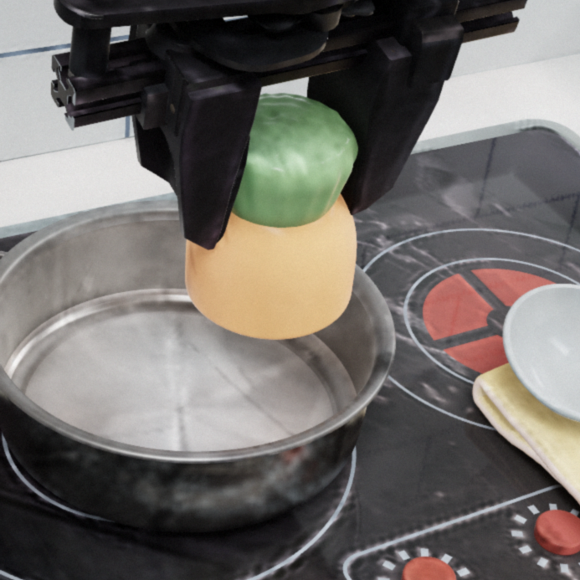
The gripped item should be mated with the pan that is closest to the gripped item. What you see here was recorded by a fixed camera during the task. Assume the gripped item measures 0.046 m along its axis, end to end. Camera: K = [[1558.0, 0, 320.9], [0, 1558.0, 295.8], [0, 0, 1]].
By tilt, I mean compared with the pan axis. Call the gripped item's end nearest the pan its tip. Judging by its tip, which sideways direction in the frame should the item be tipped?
Left
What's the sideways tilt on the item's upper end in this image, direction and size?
Left, 2°
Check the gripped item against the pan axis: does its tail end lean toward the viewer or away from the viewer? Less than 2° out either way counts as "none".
Toward
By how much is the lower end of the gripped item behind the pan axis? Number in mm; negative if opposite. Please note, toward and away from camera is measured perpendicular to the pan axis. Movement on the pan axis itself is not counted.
-3.3
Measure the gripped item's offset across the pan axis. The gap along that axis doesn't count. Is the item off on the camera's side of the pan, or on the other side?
the camera's side
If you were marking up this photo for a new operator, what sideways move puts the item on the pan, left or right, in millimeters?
Left, 17.8 mm
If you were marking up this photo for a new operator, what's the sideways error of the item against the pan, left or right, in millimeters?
Right, 17.8 mm
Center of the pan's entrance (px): (186, 319)
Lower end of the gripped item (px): (268, 286)
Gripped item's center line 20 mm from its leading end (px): (274, 214)
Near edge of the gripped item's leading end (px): (264, 341)
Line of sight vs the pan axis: 52°
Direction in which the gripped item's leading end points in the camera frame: [-0.08, 0.77, 0.63]
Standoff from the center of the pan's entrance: 14.4 mm
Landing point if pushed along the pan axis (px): (262, 336)
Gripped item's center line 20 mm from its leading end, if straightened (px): (277, 213)
